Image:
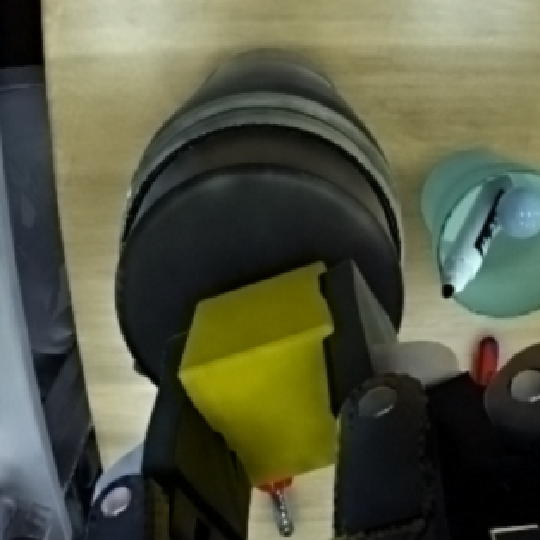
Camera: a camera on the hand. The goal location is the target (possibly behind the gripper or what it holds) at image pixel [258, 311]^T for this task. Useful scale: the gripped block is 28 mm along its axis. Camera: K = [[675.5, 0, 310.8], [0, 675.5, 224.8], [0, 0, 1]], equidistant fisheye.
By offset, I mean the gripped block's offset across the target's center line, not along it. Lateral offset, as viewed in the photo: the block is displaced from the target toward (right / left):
Right
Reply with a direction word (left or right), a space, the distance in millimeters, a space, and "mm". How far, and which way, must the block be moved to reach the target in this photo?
left 5.3 mm
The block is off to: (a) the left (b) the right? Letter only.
b
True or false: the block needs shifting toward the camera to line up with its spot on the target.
True
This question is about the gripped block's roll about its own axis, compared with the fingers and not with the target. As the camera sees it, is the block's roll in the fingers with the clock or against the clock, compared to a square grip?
with the clock
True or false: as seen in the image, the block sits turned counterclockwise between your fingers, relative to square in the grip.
False
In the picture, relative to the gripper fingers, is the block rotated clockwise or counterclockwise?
It's rotated clockwise.
